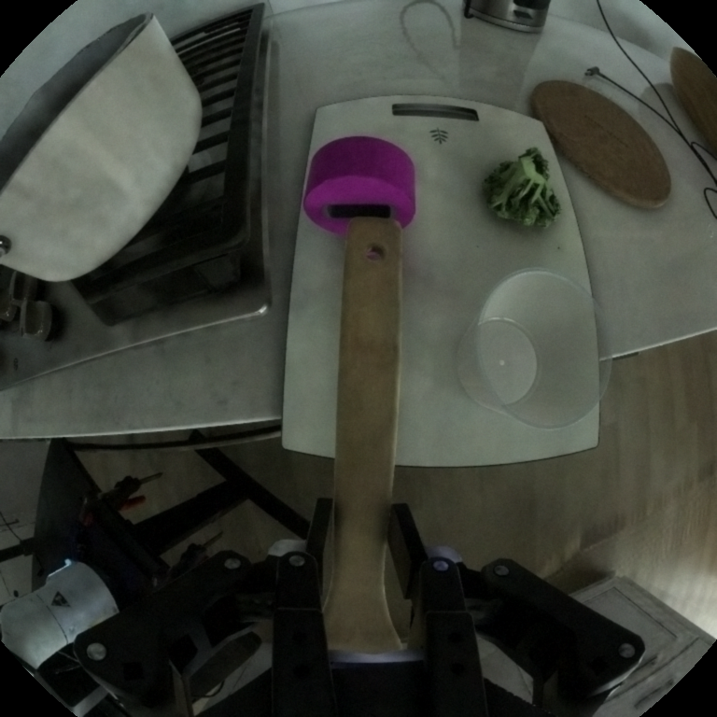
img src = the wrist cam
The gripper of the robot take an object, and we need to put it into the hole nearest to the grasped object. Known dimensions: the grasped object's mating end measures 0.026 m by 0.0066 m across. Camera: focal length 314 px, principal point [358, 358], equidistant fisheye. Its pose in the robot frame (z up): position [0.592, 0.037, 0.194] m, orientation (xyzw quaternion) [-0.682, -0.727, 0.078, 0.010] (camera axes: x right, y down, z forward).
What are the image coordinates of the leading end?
[375, 219]
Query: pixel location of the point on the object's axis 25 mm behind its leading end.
[373, 265]
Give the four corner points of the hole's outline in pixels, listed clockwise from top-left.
[325, 205], [390, 205], [391, 218], [330, 218]
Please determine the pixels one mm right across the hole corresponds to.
2.0
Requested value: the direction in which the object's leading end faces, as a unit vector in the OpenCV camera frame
[0.05, -0.99, 0.13]
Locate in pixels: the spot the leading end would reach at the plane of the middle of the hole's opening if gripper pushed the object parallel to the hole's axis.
[375, 208]
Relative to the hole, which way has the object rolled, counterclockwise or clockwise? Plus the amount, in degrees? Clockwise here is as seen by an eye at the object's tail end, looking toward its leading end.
7° clockwise
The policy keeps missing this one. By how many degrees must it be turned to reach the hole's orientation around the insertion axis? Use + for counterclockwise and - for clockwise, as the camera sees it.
7°
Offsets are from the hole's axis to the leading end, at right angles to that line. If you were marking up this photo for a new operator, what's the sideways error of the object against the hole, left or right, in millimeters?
Right, 8 mm
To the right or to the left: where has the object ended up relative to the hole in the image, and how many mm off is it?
To the right, 8 mm
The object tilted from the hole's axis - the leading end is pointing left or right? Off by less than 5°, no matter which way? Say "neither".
neither
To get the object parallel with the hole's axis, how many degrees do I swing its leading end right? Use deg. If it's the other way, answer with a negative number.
+1
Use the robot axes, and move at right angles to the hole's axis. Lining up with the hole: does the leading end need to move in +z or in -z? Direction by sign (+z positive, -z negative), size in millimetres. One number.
-3
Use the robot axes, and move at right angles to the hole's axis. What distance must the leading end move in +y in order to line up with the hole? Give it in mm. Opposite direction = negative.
-8
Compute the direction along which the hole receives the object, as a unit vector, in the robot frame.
[-1.00, 0.00, 0.00]
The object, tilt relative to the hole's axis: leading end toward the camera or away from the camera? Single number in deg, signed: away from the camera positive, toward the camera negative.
0
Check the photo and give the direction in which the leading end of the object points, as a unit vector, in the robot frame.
[-1.00, -0.02, 0.00]
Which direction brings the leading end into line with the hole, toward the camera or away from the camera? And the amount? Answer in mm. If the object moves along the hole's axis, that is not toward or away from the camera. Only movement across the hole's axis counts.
4 mm away
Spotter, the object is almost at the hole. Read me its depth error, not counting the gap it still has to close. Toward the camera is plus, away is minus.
+4 mm
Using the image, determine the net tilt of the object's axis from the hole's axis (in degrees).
1
